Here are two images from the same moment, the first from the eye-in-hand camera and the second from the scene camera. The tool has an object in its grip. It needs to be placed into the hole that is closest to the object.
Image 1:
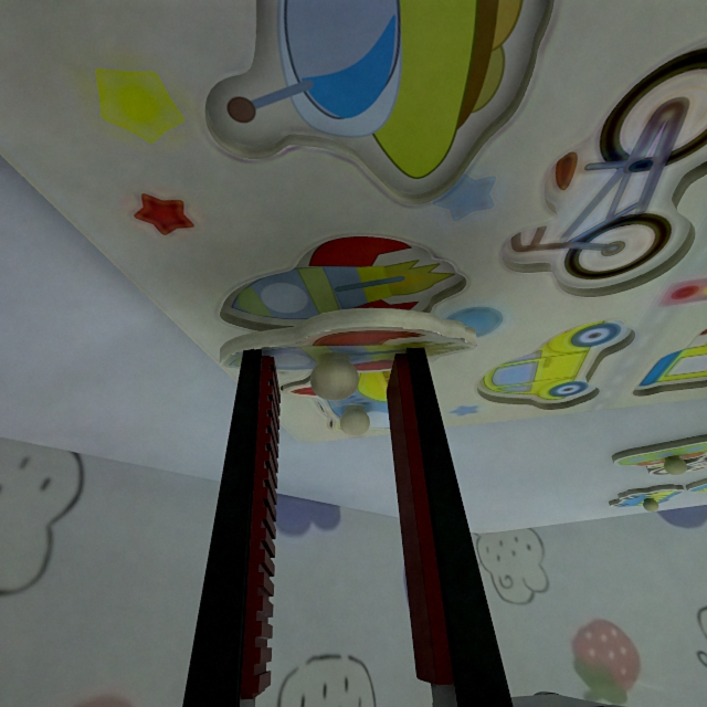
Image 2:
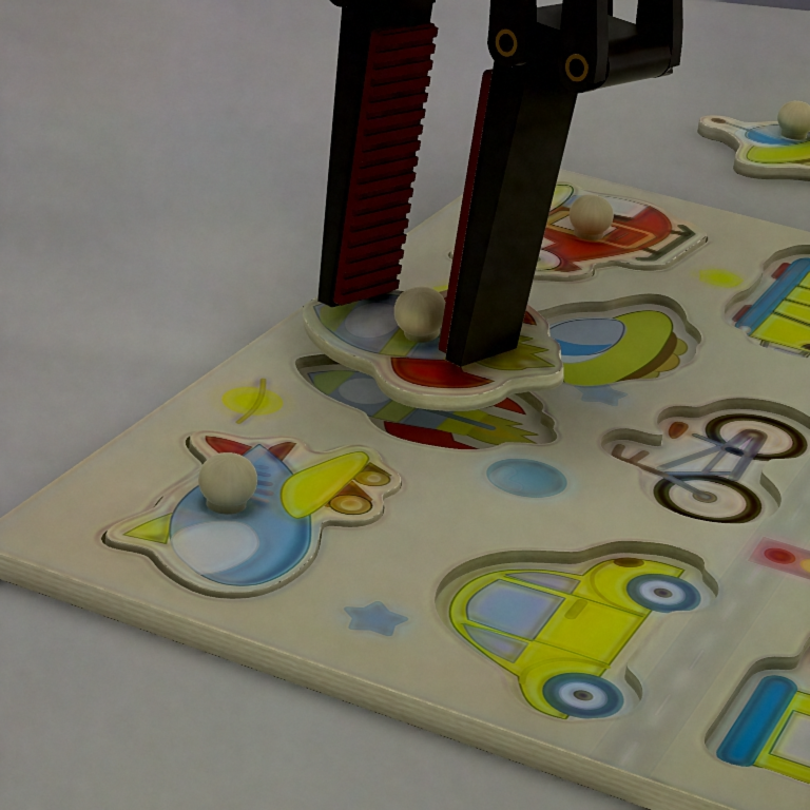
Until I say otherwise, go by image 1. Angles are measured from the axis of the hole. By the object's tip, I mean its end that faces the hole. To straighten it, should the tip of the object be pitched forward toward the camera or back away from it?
The tip should be pitched back away from the camera.
